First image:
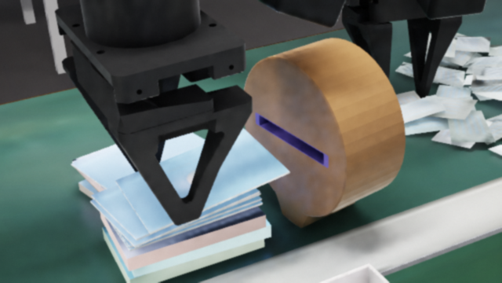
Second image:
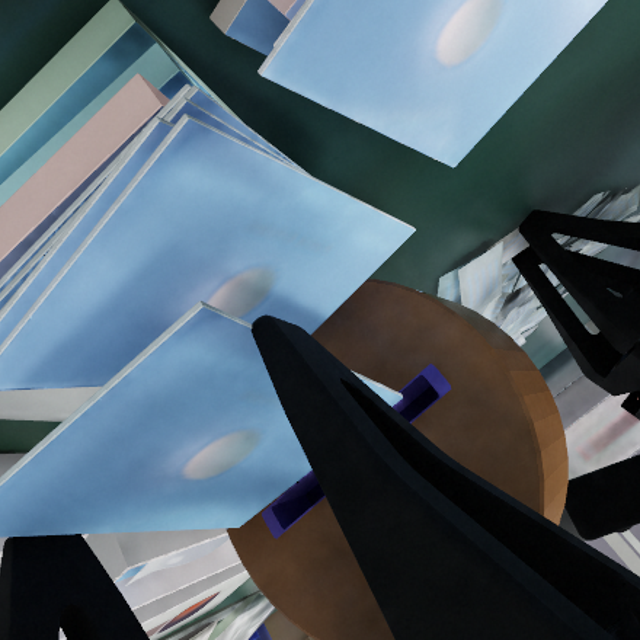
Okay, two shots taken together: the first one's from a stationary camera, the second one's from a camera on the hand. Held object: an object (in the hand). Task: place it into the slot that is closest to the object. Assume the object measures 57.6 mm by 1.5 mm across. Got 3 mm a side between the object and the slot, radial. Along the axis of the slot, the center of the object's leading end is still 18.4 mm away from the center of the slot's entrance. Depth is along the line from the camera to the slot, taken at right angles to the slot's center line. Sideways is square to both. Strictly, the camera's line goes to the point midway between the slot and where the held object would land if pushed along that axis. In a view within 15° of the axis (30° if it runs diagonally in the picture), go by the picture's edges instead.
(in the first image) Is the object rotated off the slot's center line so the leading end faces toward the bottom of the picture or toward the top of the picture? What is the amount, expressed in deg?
1 degree up
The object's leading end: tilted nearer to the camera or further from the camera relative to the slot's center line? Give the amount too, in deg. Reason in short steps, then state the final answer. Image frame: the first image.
If it were straight, the object would be seen about 60° from end-on
It's seen about 70° from end-on
Its rear end leans 70 - 60 = 10° further from the camera, so its leading end points nearer to the camera
=> 10 degrees nearer
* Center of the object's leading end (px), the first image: [265, 149]
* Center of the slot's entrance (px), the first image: [289, 138]
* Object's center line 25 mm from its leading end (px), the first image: [228, 165]
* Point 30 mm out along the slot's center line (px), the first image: [249, 154]
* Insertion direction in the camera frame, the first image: [0.82, -0.31, 0.49]
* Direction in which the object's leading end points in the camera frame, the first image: [0.88, -0.36, 0.32]
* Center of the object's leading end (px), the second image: [317, 462]
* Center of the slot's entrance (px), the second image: [350, 455]
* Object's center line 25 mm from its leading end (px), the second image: [269, 455]
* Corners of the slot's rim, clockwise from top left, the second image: [270, 507], [421, 373], [440, 395], [283, 530]
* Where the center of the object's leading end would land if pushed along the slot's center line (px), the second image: [347, 453]
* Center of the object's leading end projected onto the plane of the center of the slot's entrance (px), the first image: [290, 139]
